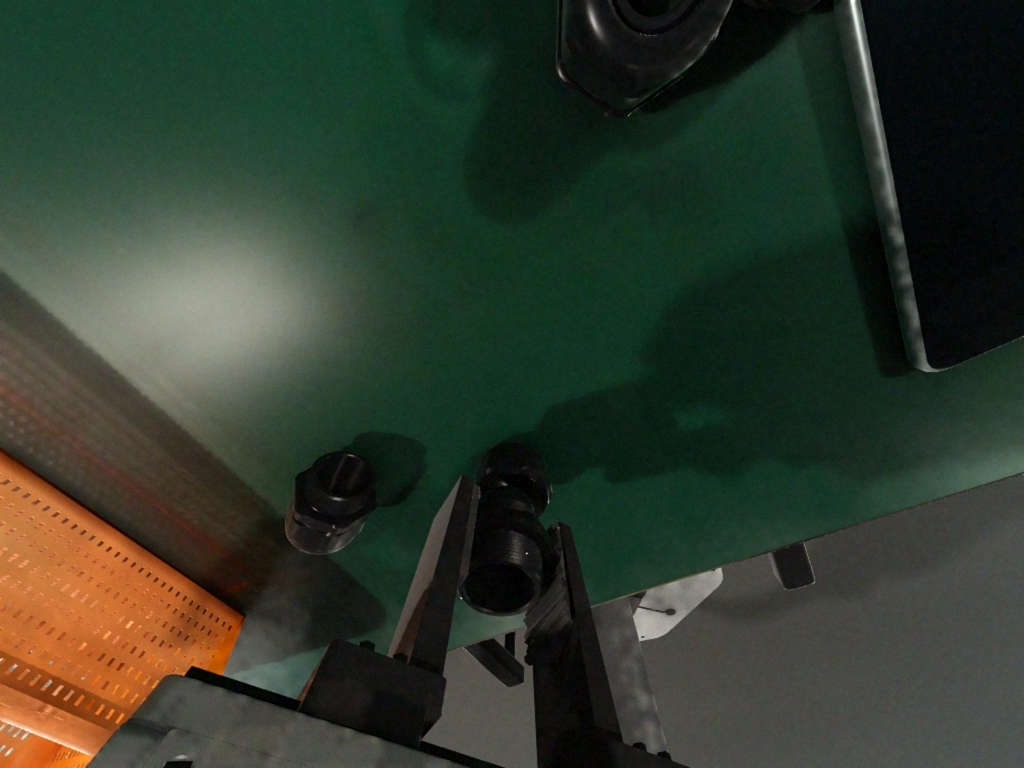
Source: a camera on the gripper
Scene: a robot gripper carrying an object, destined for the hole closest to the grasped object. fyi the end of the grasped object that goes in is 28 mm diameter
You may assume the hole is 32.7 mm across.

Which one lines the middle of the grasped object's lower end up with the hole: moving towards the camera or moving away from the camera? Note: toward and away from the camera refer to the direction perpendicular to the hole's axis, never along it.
away
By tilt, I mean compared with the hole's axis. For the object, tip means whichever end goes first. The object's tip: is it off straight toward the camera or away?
Away, by 4°.
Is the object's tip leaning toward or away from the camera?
It's leaning away from the camera.
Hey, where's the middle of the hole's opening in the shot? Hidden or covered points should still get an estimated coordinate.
(511, 499)
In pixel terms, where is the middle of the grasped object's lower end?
(505, 502)
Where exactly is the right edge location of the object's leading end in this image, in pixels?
(528, 503)
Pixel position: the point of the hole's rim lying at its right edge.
(544, 501)
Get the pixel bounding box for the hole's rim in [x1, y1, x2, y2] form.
[479, 474, 543, 522]
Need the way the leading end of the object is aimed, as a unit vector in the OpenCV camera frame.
[0.03, -0.41, 0.91]
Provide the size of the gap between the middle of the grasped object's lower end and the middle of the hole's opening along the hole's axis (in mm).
5.3 mm
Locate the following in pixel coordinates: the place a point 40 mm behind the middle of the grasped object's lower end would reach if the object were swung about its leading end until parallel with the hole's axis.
(500, 580)
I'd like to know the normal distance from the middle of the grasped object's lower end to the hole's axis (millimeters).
4.3 mm
